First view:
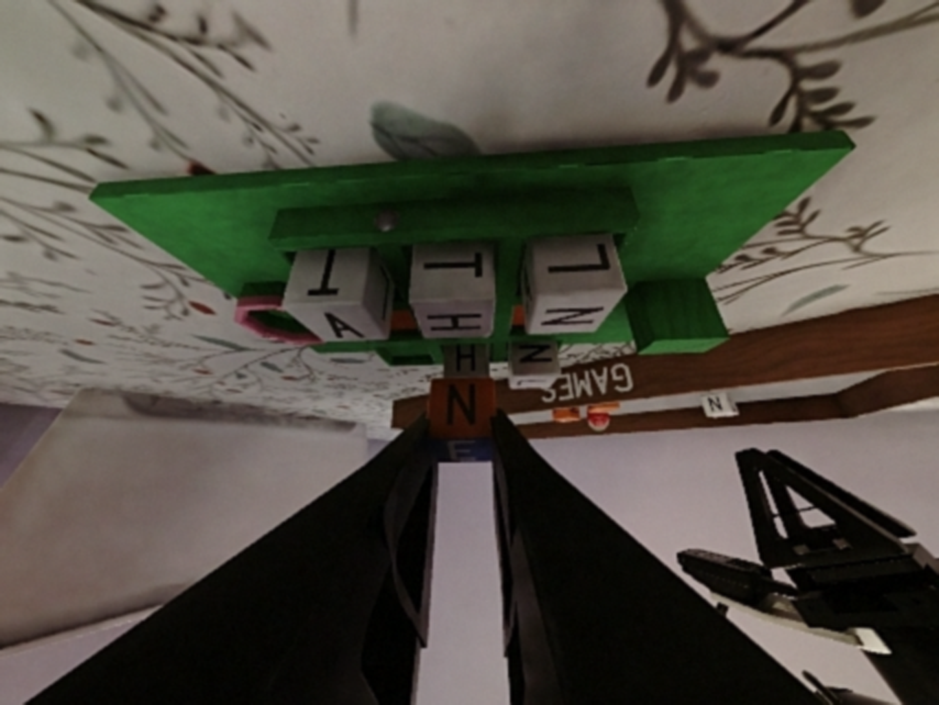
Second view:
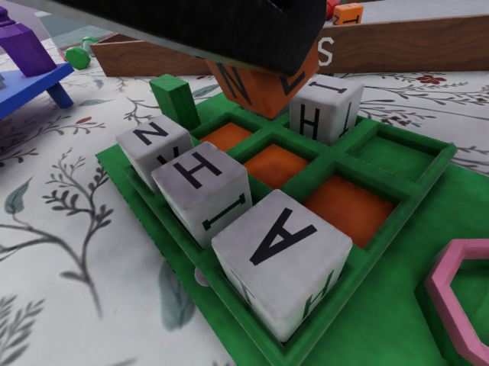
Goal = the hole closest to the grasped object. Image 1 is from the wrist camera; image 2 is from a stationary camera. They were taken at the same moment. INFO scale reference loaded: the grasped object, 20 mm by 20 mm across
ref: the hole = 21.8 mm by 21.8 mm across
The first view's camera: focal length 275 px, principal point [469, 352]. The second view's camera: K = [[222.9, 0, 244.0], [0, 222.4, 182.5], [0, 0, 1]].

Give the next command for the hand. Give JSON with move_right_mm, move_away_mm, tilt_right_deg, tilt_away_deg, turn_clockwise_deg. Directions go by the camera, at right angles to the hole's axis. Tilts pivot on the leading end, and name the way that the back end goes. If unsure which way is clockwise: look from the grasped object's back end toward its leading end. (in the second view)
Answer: {"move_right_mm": -0.2, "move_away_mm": -0.1, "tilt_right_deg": 14, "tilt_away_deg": 13, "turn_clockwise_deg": -2}
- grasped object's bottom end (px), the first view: [463, 393]
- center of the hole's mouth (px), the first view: [463, 325]
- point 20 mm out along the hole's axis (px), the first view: [463, 375]
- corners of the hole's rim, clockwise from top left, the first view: [426, 310], [495, 307], [493, 337], [437, 339]
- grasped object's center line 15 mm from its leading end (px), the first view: [463, 434]
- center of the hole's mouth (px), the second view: [273, 157]
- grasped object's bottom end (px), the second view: [270, 86]
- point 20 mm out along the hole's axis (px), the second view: [271, 107]
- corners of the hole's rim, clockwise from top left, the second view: [230, 160], [272, 132], [320, 154], [275, 190]
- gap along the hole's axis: 26 mm
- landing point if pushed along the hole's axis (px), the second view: [274, 157]
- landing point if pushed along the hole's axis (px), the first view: [463, 325]
